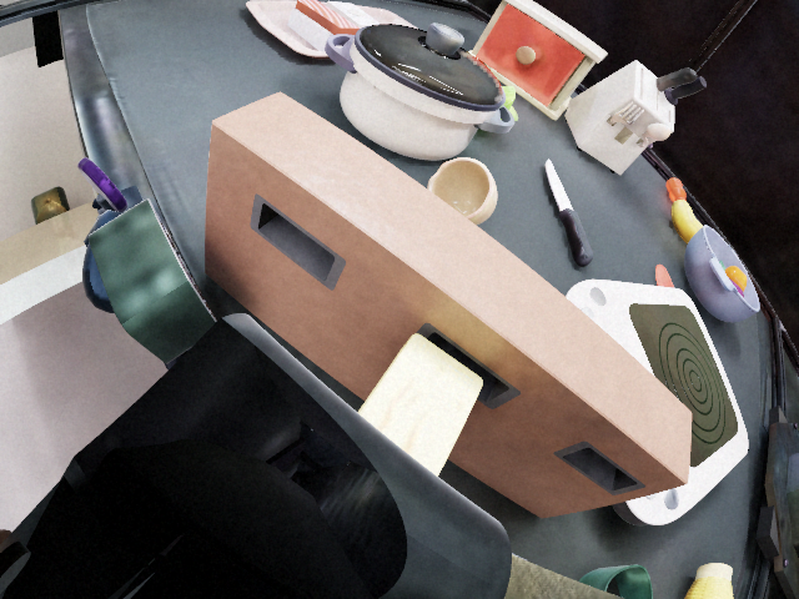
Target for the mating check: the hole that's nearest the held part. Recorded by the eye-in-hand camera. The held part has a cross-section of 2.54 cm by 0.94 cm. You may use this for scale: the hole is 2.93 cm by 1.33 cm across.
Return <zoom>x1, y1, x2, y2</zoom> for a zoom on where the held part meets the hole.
<zoom>290, 230, 540, 480</zoom>
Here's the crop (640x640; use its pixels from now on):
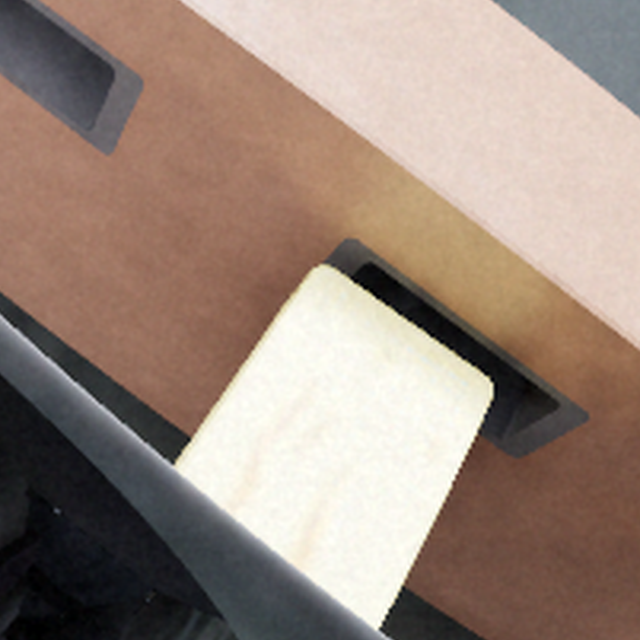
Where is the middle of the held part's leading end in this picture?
(394, 338)
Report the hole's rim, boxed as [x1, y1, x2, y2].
[320, 259, 563, 441]
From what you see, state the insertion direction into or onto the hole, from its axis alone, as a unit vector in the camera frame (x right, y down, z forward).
[0.46, -0.61, 0.64]
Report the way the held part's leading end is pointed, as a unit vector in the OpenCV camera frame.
[0.47, -0.61, 0.64]
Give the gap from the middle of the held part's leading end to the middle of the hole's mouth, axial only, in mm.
2.9 mm
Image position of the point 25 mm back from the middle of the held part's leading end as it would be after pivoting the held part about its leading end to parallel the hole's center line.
(297, 507)
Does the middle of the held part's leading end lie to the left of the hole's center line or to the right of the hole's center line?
Left
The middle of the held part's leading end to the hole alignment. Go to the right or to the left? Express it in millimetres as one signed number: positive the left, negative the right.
-5.8
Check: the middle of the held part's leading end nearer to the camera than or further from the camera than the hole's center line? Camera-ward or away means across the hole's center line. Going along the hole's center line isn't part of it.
Nearer
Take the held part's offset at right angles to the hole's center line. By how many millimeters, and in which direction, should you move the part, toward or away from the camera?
3.0 mm away from the camera
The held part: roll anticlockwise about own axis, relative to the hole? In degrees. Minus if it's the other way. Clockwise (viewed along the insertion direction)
3
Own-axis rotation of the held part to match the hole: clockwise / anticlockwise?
Clockwise
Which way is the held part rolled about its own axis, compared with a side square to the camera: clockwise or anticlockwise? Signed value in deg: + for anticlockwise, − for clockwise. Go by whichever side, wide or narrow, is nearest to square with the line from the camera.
-10
